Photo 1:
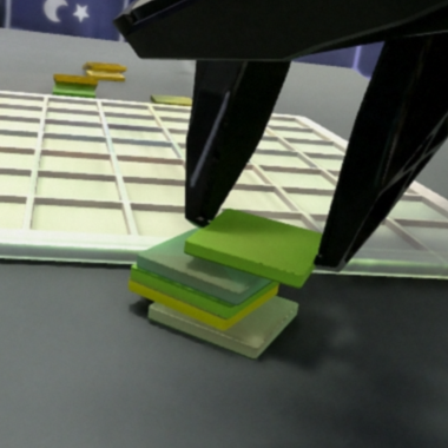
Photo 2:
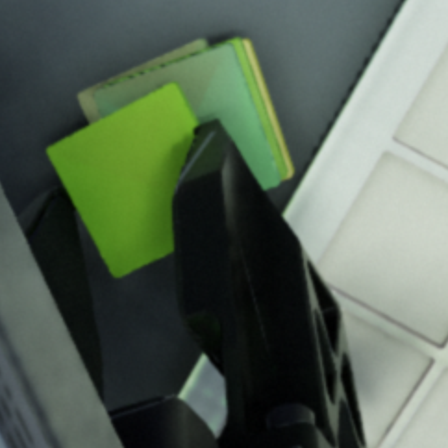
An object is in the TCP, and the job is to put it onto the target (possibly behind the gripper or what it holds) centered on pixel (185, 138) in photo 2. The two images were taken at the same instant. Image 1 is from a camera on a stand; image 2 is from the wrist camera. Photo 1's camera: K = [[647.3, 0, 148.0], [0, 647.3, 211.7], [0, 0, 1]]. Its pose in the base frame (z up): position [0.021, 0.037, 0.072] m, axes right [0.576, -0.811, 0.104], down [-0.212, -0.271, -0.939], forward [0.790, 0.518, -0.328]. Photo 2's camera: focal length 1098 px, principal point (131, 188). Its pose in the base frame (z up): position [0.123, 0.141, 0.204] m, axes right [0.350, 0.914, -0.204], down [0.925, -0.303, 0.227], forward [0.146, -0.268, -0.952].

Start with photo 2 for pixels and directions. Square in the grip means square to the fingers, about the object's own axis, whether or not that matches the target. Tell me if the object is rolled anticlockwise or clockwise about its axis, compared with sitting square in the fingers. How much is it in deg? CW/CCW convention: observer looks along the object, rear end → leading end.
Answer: 6° anticlockwise
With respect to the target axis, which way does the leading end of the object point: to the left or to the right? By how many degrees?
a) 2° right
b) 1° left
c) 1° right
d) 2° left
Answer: a
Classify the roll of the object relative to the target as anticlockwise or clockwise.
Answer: Anticlockwise
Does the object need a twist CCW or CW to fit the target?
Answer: It needs an 8° twist CW.
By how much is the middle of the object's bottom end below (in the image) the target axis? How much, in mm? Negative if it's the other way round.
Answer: 7.1
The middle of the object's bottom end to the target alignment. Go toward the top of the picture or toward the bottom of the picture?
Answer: Up
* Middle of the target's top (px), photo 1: (215, 256)
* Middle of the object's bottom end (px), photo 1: (258, 250)
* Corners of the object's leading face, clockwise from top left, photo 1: (182, 253), (225, 219), (329, 248), (300, 289)
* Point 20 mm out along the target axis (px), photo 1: (228, 173)
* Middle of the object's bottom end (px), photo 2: (147, 179)
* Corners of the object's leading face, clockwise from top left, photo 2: (49, 146), (177, 79), (247, 213), (118, 274)
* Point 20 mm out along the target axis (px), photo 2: (165, 161)
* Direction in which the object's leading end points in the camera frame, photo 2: [0.23, -0.21, 0.95]
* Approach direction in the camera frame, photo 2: [0.20, -0.23, 0.95]
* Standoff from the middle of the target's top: 2.9 mm
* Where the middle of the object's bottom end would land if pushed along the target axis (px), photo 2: (150, 175)
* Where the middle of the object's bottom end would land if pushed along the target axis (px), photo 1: (256, 262)
